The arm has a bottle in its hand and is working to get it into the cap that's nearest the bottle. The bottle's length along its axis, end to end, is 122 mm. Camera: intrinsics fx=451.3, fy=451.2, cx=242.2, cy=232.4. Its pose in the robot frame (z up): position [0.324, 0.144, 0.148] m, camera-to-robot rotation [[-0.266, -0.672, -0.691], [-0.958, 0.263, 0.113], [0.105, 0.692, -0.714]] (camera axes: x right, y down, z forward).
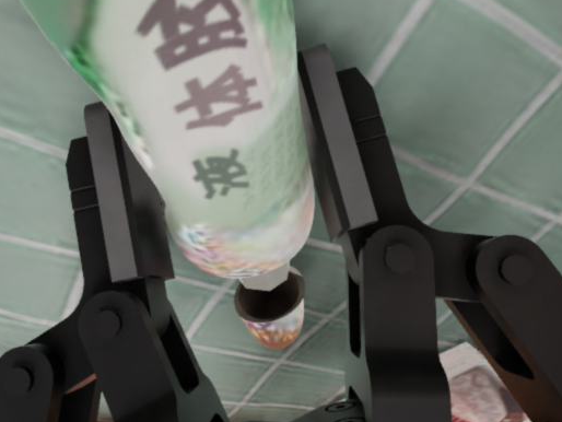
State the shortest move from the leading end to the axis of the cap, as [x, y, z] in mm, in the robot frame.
[0.0, 1.5, 2.6]
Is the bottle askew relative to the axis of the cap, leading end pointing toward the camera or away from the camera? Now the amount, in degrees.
away, 9.3°
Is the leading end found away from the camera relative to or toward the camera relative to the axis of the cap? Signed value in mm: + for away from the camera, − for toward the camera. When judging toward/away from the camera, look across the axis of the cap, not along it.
2.4
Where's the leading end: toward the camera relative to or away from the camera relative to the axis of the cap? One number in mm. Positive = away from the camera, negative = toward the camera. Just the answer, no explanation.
2.4
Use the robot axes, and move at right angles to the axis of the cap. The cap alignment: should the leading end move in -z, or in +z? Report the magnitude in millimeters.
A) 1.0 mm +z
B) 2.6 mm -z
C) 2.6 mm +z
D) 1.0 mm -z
C
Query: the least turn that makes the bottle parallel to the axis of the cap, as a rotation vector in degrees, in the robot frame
[0, 9, 1]
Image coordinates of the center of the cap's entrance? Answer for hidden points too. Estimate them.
(268, 292)
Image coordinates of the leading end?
(263, 263)
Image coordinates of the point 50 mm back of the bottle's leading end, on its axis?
(219, 144)
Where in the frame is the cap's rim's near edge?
(277, 317)
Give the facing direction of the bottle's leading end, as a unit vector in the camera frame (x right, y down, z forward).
[0.22, 0.55, 0.81]
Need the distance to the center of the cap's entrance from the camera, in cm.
14.0 cm
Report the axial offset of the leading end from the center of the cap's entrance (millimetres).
10.6 mm
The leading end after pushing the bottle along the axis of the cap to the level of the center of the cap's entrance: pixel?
(271, 284)
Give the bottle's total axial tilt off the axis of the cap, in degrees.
9.3°
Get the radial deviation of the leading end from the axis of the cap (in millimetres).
3.0 mm
